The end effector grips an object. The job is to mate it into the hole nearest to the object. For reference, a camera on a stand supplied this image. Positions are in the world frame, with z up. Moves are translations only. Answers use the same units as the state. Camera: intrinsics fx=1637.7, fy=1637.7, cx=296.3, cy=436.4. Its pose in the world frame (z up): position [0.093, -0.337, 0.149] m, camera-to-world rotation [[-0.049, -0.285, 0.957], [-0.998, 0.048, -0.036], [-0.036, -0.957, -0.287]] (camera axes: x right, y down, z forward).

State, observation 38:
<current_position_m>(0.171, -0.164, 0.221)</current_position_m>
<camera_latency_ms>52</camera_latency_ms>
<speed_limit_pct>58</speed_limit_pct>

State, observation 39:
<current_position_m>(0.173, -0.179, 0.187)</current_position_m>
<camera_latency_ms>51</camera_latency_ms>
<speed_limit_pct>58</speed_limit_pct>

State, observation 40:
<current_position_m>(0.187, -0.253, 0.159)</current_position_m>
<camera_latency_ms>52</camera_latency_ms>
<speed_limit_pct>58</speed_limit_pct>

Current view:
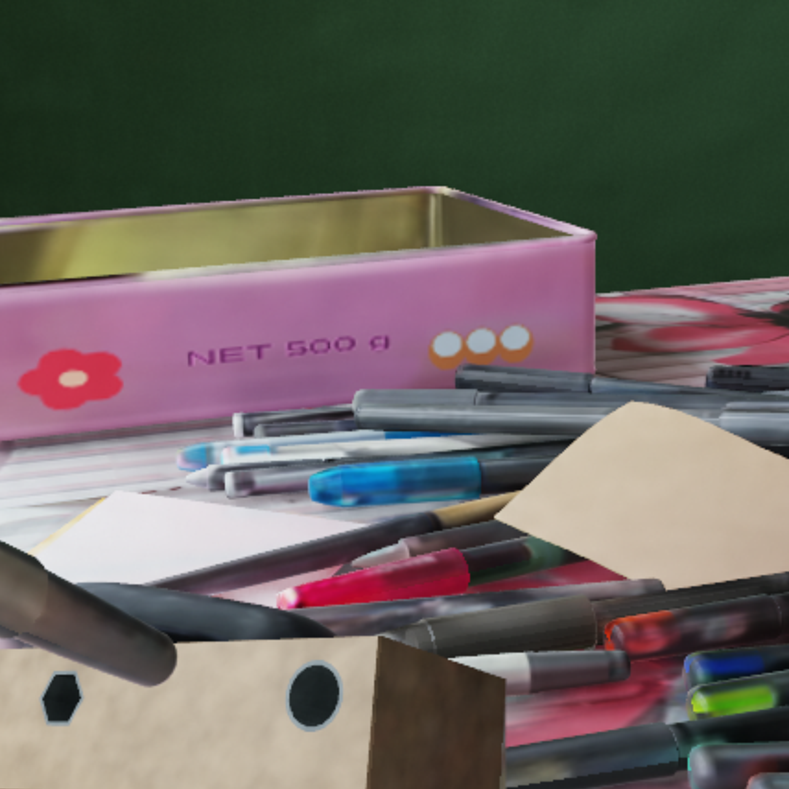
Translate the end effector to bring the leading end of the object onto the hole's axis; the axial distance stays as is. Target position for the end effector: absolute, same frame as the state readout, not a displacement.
(0.185, -0.256, 0.160)

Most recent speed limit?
58%

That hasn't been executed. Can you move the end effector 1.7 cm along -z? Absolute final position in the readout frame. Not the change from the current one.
(0.187, -0.253, 0.142)
